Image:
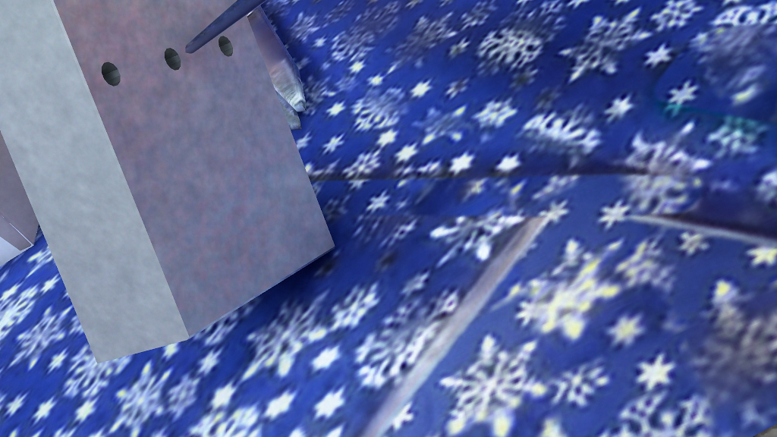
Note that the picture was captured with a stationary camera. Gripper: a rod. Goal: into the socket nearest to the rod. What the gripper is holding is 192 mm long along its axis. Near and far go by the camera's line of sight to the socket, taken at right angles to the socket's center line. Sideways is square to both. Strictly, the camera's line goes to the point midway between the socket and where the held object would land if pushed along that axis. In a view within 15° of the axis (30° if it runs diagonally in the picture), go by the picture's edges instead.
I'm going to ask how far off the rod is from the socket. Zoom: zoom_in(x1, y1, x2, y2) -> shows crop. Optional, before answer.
zoom_in(160, 0, 280, 120)
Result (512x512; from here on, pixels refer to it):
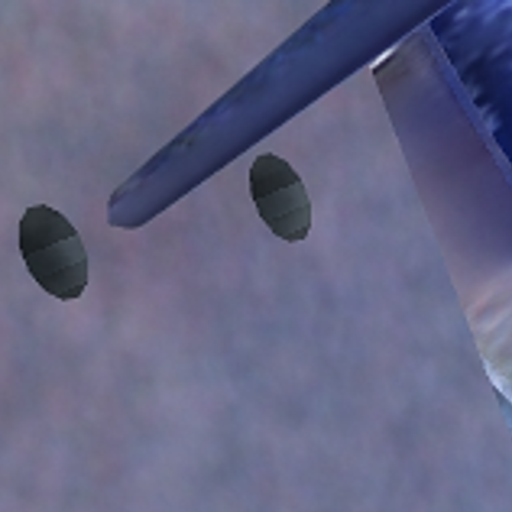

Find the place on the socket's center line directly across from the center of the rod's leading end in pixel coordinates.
(110, 227)

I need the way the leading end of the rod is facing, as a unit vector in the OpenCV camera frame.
[-0.79, 0.57, 0.22]

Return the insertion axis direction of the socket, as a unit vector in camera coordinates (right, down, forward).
[-0.83, 0.25, 0.49]

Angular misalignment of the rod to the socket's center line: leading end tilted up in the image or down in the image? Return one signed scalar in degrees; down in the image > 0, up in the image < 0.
14

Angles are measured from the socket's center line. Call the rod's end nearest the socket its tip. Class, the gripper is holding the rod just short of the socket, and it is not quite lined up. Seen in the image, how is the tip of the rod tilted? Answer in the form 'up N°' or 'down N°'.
down 14°

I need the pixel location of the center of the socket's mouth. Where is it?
(53, 252)

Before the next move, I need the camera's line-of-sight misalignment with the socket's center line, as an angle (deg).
53 deg

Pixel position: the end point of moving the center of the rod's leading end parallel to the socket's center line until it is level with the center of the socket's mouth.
(51, 249)

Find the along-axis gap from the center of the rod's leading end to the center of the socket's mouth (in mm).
4.0 mm

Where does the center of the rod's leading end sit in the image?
(107, 224)

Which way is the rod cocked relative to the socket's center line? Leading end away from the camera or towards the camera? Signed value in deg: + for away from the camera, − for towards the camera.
-20

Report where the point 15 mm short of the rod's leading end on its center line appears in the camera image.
(331, 46)
